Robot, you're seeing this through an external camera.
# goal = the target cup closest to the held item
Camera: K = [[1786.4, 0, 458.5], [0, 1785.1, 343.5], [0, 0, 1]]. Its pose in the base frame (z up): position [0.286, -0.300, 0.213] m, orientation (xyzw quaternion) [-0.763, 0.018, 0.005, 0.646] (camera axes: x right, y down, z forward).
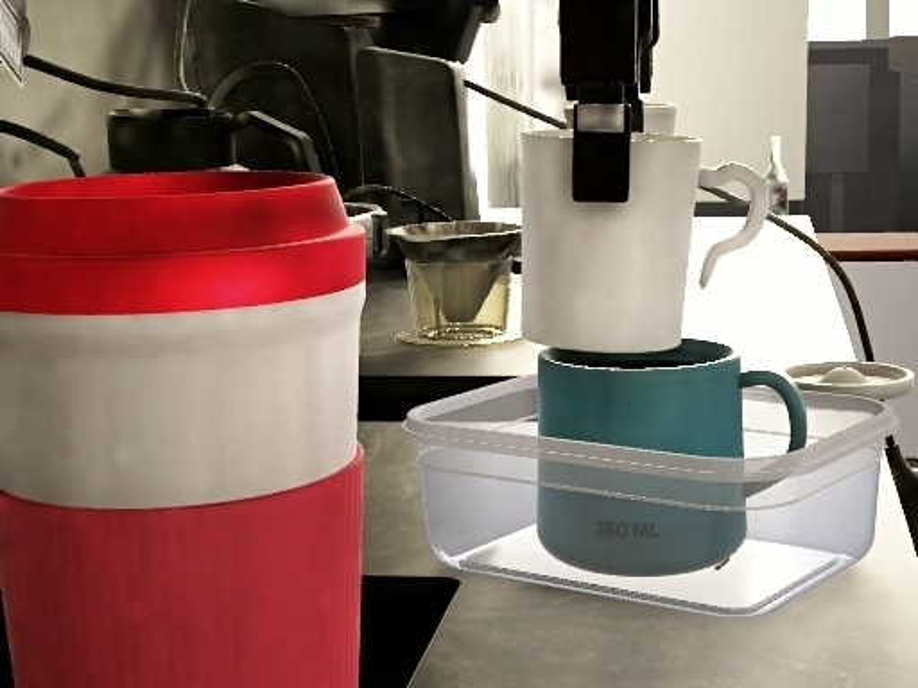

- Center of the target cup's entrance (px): [638, 351]
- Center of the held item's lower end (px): [600, 339]
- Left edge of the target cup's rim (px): [545, 353]
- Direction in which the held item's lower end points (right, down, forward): [-0.04, 0.98, 0.17]
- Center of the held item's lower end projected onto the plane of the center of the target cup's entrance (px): [600, 349]
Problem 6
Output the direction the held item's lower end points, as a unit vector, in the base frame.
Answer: [-0.07, 0.01, -1.00]
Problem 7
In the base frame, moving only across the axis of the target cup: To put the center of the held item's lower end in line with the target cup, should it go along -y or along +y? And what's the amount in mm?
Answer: Can't tell exactly from this view: probably between 17 mm -y and 3 mm -y. I'd look again from closer, or from another side.
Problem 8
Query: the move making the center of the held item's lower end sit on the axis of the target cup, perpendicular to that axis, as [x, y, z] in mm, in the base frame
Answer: [14.6, -8.4, 0.0]
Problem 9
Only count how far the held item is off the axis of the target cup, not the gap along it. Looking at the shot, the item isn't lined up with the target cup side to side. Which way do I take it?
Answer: Right
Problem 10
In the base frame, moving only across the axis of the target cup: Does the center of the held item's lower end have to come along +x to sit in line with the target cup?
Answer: Yes
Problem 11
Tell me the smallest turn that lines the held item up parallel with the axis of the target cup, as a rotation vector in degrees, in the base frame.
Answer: [0, -4, 0]
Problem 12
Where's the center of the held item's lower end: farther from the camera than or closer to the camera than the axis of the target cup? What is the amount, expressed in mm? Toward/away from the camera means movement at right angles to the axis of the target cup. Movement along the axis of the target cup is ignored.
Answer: Can't tell exactly from this view: somewhere between 6 mm closer and 11 mm farther. I'd look again from closer, or from another side.
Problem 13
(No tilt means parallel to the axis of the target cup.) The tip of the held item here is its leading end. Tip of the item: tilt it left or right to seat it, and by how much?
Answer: Right by 4.1°
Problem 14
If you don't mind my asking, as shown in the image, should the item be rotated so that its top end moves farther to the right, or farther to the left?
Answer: Its top end should move 4.1° farther to the left.
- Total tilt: 4.1 degrees
